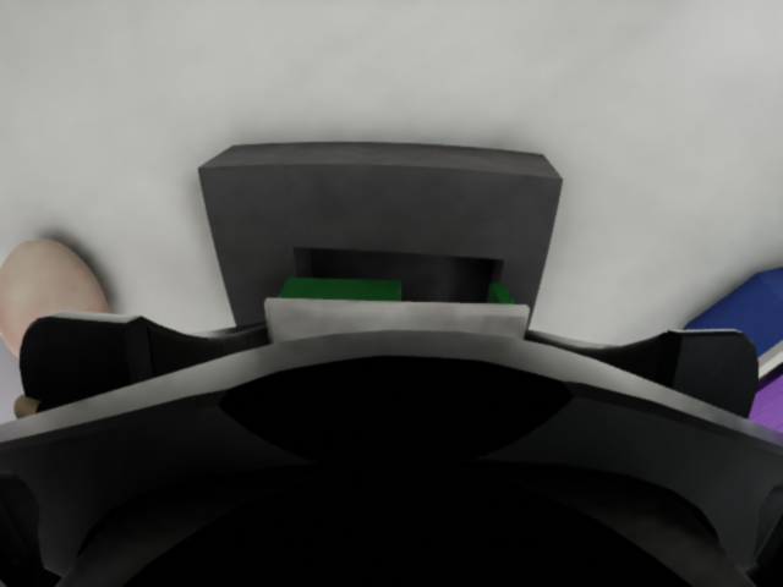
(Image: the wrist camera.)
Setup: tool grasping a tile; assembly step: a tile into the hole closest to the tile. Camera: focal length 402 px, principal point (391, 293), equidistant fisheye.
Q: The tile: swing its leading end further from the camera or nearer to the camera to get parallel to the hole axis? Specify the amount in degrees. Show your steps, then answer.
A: If it were straight, the tile would be seen about 45° from end-on
It's seen about 34° from end-on
Its tail end leans 45 - 34 = 11° nearer to the camera, so its leading end points further from the camera
=> 11 degrees nearer
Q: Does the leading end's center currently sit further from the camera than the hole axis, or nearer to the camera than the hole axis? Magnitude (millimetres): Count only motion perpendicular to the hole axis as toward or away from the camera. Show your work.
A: Leading end at (393, 353), hole at (395, 319)
Gap along the axis ≈ 10.7 mm
Pushed straight in, it lands at (397, 329)
Its miss has a component of 9.2 px further from the camera
Scale that way ≈ 2.47 px/mm
Offset = 9.2 / 2.47 = 3.7 mm
=> 3.7 mm further
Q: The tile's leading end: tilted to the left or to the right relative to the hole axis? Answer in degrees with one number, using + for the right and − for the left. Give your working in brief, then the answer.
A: Leading end at (393, 353)
10 mm back along its center line: (393, 374)
If it were straight, that would be at (389, 378)
The difference has a component of 3.3 px to the right
At about 3.7 px/mm, that's 3.3 / 3.7 = 0.9 mm
Its tail end leans asin(0.9 / 10) = 5° that way, so its leading end points to the left
=> -5
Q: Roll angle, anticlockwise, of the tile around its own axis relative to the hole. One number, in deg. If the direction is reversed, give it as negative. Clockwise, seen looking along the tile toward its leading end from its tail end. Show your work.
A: Across its leading end, its midline runs from (295, 349) to (491, 354)
Matched to the hole, that would run from (295, 350) to (491, 353)
So it's rolled about 1° clockwise
=> -1
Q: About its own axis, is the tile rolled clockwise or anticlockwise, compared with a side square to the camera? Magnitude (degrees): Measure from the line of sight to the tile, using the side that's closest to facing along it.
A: 2 degrees clockwise
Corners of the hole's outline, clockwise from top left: (292, 247), (504, 259), (480, 378), (311, 364)
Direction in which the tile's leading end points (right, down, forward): [0.00, -0.43, 0.90]
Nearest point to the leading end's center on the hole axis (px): (391, 343)
